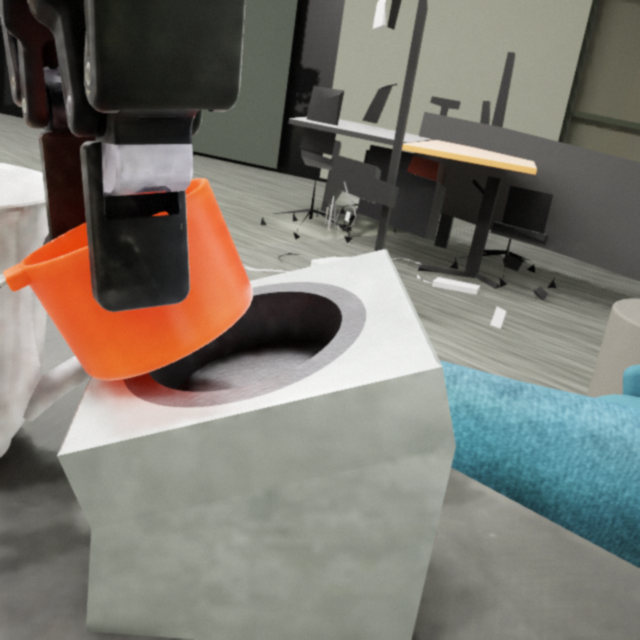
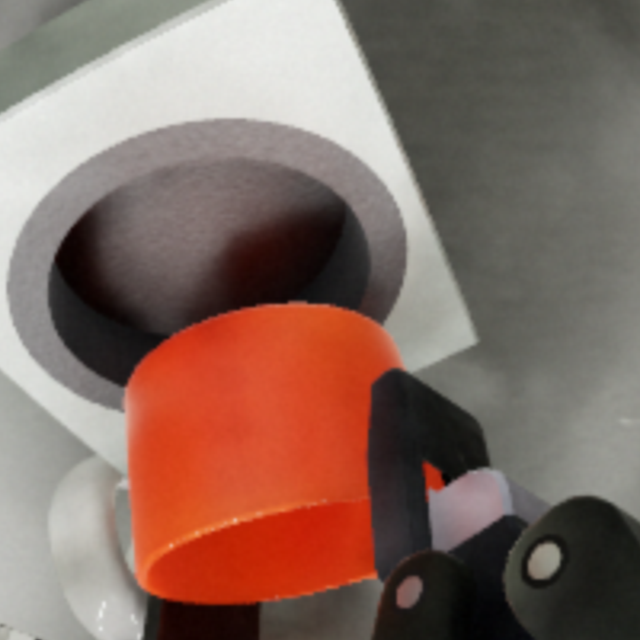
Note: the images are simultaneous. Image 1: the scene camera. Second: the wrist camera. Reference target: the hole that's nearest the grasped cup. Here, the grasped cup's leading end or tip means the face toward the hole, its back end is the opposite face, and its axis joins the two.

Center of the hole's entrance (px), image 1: (244, 336)
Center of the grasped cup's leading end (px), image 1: (173, 334)
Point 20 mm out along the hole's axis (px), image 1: (225, 271)
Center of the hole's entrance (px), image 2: (212, 293)
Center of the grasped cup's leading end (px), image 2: (261, 376)
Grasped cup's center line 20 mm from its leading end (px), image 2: (281, 476)
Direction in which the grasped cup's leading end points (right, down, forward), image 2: [-0.20, -0.79, 0.58]
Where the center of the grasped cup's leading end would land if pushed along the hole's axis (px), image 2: (255, 355)
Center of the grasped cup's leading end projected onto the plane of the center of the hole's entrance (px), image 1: (179, 350)
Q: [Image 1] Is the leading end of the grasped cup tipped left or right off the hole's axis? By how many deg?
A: Right, 8 deg
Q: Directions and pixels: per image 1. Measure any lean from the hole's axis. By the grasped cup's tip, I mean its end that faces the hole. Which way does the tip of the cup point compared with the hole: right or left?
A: Right
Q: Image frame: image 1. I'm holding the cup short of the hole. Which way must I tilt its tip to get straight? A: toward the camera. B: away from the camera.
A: B
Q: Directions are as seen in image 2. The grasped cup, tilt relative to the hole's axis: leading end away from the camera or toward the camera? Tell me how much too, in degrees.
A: Toward, 10 deg
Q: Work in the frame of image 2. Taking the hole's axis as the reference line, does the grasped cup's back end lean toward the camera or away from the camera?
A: Away
